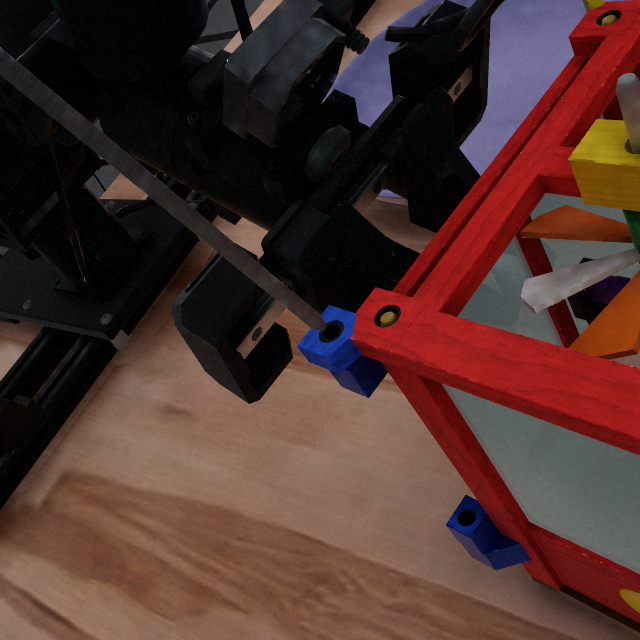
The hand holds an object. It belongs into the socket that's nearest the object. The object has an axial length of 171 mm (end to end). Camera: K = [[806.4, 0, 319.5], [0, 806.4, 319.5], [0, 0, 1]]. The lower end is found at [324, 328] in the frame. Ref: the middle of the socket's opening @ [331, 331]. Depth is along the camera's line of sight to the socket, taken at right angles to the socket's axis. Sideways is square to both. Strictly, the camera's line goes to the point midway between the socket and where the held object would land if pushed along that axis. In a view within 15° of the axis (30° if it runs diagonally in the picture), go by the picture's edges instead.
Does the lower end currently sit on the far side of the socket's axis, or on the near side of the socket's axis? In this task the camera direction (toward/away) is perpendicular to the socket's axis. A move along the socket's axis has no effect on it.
near side
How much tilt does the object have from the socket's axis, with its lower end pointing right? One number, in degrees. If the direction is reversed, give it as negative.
12
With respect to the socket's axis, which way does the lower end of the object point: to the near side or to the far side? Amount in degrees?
8° to the near side
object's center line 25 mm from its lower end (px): [260, 275]
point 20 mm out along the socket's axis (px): [297, 285]
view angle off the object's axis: 59°
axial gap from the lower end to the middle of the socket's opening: 4.8 mm
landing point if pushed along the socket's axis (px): [332, 339]
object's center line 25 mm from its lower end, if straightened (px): [279, 267]
